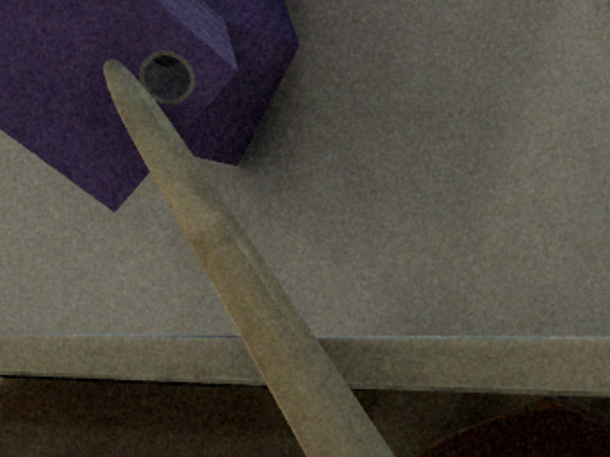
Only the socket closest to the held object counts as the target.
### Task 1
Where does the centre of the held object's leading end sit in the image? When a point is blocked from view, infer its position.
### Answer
(112, 67)
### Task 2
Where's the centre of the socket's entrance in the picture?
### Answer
(167, 77)
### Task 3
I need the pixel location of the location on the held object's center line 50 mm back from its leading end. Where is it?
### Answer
(205, 219)
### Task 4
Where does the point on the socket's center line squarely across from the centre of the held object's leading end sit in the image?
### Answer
(167, 79)
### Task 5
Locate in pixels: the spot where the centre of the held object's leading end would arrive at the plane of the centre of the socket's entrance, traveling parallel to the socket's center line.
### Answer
(112, 65)
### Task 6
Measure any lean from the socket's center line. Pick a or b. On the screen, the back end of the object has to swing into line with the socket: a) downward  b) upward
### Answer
b
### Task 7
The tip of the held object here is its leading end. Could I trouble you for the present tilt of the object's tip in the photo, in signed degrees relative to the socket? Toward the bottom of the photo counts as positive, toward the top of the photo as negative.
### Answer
-5°
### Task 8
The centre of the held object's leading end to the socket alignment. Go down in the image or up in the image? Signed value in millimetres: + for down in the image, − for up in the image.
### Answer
2
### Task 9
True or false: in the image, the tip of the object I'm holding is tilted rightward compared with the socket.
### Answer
False
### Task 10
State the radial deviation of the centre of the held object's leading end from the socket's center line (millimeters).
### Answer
6 mm
